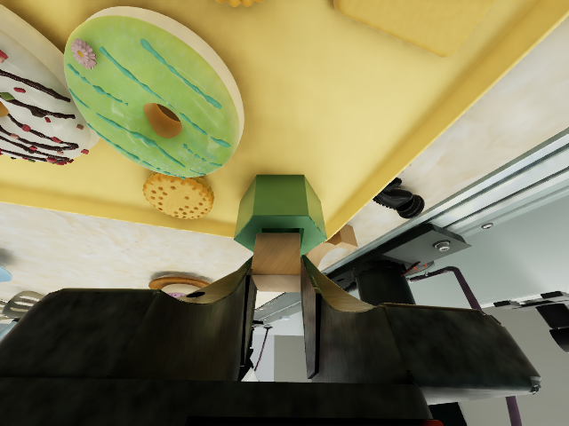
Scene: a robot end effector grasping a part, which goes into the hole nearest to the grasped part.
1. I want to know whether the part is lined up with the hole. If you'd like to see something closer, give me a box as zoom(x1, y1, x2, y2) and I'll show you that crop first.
zoom(240, 210, 340, 310)
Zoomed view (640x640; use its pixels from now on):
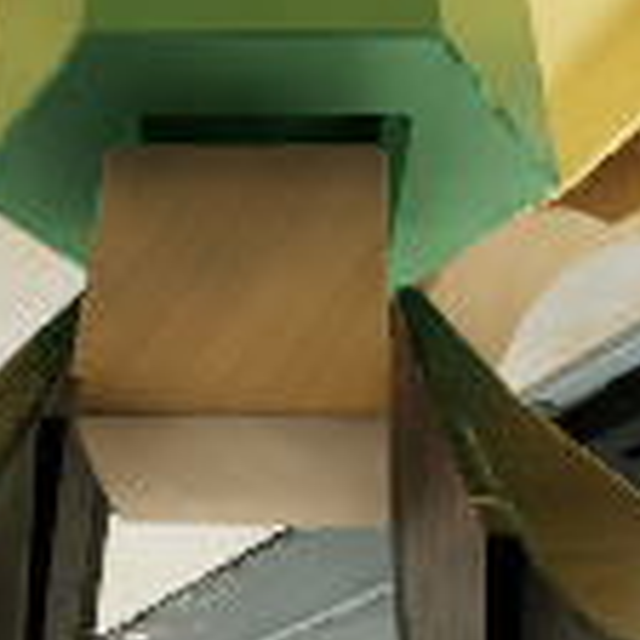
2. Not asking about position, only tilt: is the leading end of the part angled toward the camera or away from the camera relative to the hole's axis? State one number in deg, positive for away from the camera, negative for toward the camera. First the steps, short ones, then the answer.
Leading end at (255, 217)
20 mm back along its center line: (245, 384)
If it were straight, that would be at (256, 388)
The difference has a component of 4.2 px toward the camera
At about 3.61 px/mm, that's 4.2 / 3.61 = 1.2 mm
Its rear end leans asin(1.2 / 20) = 3° that way, so its leading end points away from the camera
Answer: 3
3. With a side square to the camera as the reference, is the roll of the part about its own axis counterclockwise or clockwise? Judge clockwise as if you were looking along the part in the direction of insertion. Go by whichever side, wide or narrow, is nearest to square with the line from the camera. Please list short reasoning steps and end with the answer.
Across its leading end, its midline runs from (127, 217) to (386, 217)
Square to the camera, that would run from (126, 209) to (385, 225)
So it's rolled about 7° counterclockwise
Answer: counterclockwise
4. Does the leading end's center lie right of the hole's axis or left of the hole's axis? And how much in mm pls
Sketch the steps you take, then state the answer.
Leading end at (255, 217), hole at (261, 191)
Gap along the axis ≈ 3.0 mm
Pushed straight in, it lands at (255, 193)
Its miss has a component of 5.7 px left
Scale that way ≈ 8.69 px/mm
Offset = 5.7 / 8.69 = 0.7 mm
Answer: left, 0.7 mm
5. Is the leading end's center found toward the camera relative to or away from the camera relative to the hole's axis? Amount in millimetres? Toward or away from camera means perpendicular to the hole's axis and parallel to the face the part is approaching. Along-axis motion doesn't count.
away, 0.5 mm
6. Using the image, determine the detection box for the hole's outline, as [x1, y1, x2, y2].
[108, 114, 414, 256]
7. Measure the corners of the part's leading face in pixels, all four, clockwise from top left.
(105, 142), (386, 141), (386, 282), (146, 281)
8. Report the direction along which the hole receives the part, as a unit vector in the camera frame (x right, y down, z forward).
[-0.02, -0.79, 0.61]
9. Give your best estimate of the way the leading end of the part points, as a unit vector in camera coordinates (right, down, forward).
[0.04, -0.75, 0.65]
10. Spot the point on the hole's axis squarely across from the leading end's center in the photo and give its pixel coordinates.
(261, 215)
